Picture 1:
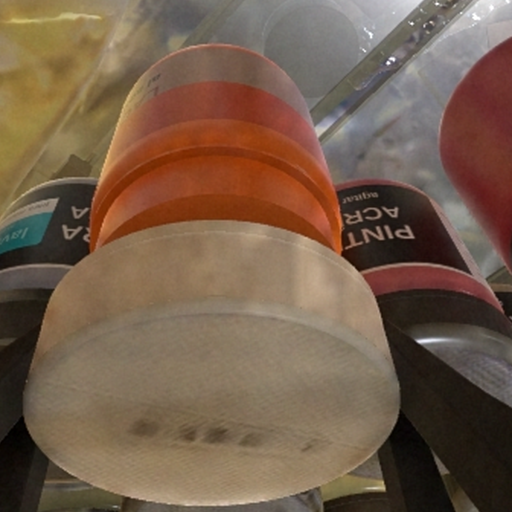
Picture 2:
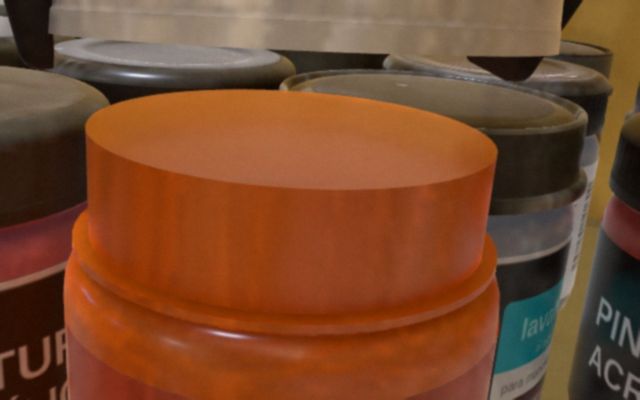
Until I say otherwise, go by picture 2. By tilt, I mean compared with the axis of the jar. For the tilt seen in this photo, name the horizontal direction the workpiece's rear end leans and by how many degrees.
Left, 2°
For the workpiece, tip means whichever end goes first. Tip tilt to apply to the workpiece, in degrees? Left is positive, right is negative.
+2°
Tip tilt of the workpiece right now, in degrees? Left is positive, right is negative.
-2°
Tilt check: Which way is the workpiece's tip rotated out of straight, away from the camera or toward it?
The tip is rotated 5° toward the camera.
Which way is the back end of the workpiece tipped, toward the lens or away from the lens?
Away from the lens
